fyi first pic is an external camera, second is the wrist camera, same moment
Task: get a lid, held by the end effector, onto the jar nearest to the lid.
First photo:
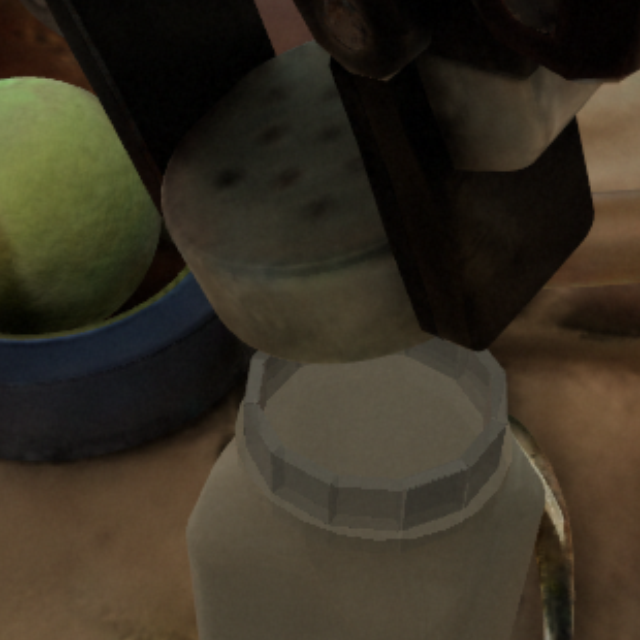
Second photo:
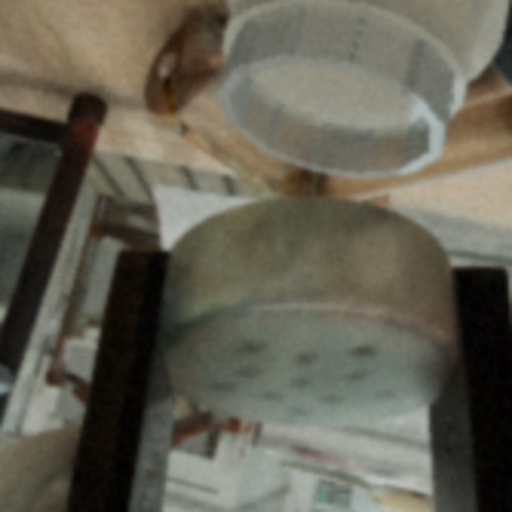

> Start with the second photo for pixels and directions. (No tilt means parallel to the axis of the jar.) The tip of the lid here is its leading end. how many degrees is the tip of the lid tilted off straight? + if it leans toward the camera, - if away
-17°
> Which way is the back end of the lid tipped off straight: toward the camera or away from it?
The back end is tipped toward the camera.
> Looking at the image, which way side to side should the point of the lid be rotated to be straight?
Right
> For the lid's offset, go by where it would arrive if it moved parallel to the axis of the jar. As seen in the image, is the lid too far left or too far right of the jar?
Too far right
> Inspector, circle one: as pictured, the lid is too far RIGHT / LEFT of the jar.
Right
